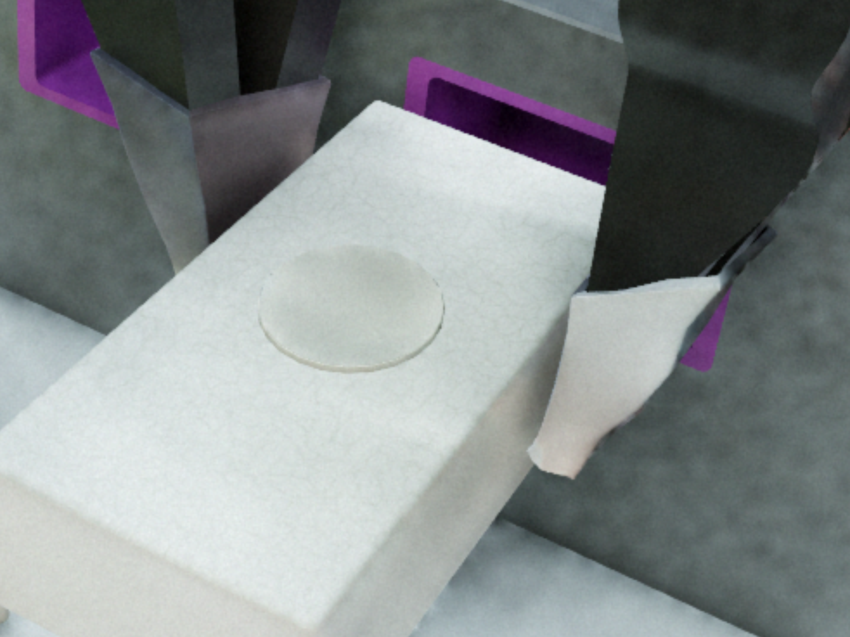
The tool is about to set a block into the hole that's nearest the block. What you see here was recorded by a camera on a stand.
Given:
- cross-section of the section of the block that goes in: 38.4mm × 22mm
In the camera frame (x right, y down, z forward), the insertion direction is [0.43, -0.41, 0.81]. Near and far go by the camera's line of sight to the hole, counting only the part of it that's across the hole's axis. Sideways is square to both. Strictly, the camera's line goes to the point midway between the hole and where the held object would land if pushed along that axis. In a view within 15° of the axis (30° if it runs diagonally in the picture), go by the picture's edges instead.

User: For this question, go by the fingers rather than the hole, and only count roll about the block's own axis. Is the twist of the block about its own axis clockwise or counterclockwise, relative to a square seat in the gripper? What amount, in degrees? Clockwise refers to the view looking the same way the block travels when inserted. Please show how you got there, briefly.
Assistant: Across its leading end, its midline runs from (372, 165) to (641, 271)
Square in the fingers, that would run from (372, 165) to (641, 270)
So it's rolled about 0°
Answer: 0°
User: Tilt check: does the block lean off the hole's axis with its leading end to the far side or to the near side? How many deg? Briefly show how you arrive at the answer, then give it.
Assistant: If it were straight, the block would be seen about 39° from end-on
It's seen about 45° from end-on
Its tail end leans 45 - 39 = 6° to the far side, so its leading end points to the near side
Answer: Near side, 6°
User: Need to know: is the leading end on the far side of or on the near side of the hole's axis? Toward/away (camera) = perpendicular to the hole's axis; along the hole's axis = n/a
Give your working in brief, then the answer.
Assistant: Leading end at (503, 216), hole at (560, 214)
Gap along the axis ≈ 5.8 mm
Pushed straight in, it lands at (524, 197)
Its miss has a component of 13.6 px to the far side
Scale that way ≈ 6.13 px/mm
Offset = 13.6 / 6.13 = 2.2 mm
Answer: Far side
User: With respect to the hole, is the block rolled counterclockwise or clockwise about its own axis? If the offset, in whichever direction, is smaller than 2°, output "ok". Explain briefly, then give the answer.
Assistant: Across its leading end, its midline runs from (372, 165) to (641, 271)
Matched to the hole, that would run from (372, 164) to (640, 271)
So it's rolled about 0°
Answer: ok
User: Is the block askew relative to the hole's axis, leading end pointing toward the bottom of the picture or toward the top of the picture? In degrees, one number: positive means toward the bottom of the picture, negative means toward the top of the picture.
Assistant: -3
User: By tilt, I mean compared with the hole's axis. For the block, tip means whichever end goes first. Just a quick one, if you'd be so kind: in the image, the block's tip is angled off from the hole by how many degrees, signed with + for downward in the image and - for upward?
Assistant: -3°
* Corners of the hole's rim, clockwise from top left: (429, 74), (730, 188), (690, 354), (409, 238)
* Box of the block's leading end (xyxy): [370, 94, 652, 337]
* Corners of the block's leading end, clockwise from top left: (375, 94), (652, 200), (630, 337), (370, 231)
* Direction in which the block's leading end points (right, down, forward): [0.44, -0.50, 0.75]
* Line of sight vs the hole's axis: 38°
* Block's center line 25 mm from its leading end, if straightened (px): (401, 312)
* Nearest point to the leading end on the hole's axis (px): (540, 234)
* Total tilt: 6°
